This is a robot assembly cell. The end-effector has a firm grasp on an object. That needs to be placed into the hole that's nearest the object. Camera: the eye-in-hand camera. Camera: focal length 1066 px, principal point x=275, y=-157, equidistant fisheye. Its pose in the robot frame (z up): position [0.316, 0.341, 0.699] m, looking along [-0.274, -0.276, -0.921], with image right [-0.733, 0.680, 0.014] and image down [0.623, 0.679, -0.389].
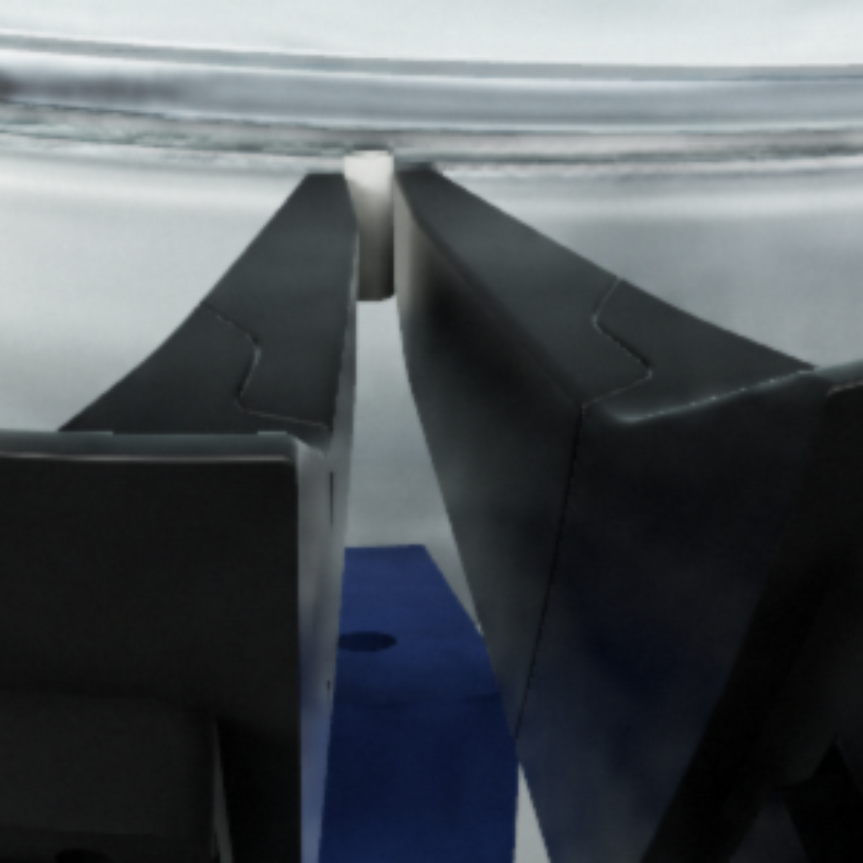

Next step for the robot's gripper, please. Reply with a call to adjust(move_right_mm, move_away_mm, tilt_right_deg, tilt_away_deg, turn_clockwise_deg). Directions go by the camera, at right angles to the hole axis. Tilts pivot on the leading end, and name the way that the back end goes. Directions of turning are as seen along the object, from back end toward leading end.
adjust(-0.6, 4.8, 0, 16, 0)
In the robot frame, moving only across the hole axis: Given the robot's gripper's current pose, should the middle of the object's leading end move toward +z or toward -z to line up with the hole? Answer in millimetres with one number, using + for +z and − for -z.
-4.8
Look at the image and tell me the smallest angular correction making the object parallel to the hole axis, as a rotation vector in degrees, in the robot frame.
[11, -11, -2]
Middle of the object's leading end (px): x=370, y=295
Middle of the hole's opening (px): x=365, y=641
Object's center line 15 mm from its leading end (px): x=368, y=154
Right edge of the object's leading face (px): x=395, y=294
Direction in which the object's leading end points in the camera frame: [0.03, 0.99, -0.13]
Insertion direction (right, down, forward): [0.00, 0.92, -0.39]
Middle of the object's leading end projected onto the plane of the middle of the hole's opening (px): x=370, y=656
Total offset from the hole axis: 4.8 mm
